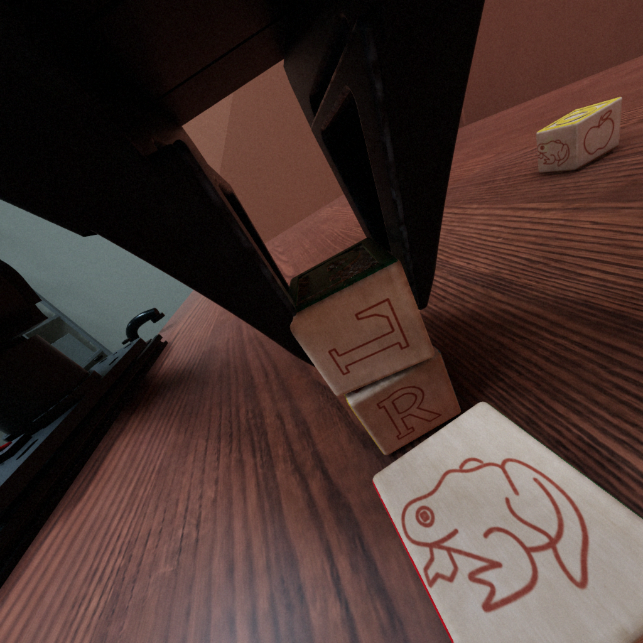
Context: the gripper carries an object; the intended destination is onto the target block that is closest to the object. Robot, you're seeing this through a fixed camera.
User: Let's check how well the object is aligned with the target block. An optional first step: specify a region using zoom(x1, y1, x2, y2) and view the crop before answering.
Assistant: zoom(300, 240, 500, 440)
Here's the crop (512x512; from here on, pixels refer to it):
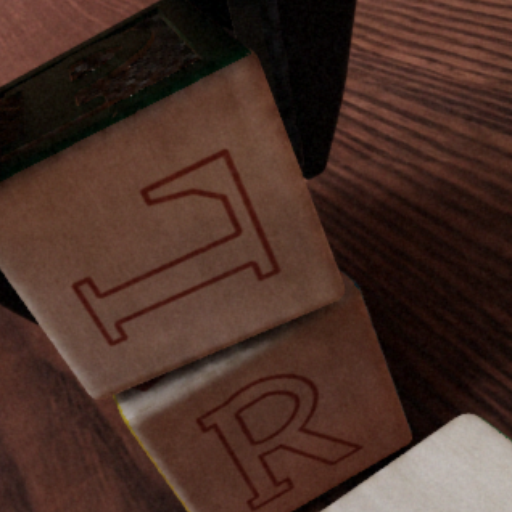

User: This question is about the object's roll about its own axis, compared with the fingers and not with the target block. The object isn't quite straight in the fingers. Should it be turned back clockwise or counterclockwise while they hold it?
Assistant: It should be turned back counterclockwise, 8 degrees.

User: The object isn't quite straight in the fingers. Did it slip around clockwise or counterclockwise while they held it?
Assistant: It slipped around clockwise, 8 degrees.

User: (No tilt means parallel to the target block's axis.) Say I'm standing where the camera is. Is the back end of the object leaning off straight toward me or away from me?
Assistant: Away

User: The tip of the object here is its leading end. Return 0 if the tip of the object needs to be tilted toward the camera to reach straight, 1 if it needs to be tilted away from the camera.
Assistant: 1

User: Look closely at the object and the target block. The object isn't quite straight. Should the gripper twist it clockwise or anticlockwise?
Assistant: anticlockwise

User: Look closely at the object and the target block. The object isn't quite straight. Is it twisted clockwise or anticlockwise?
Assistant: clockwise

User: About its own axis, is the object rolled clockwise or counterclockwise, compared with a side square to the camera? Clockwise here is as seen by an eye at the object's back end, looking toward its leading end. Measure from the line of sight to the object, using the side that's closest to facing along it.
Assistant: Clockwise

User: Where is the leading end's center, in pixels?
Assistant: [186, 277]

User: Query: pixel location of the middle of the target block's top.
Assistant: [186, 281]

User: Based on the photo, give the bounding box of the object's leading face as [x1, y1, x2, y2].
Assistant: [74, 176, 353, 409]

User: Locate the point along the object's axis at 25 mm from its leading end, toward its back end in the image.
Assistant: [100, 116]

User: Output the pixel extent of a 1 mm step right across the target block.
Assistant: 7.9

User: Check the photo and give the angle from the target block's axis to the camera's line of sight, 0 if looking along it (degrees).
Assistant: 51°

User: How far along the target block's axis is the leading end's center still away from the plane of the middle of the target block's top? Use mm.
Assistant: 0.4 mm

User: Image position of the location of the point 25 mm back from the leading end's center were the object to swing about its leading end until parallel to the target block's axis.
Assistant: [102, 118]

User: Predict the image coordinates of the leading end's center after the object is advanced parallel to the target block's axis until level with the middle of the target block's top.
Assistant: [187, 280]
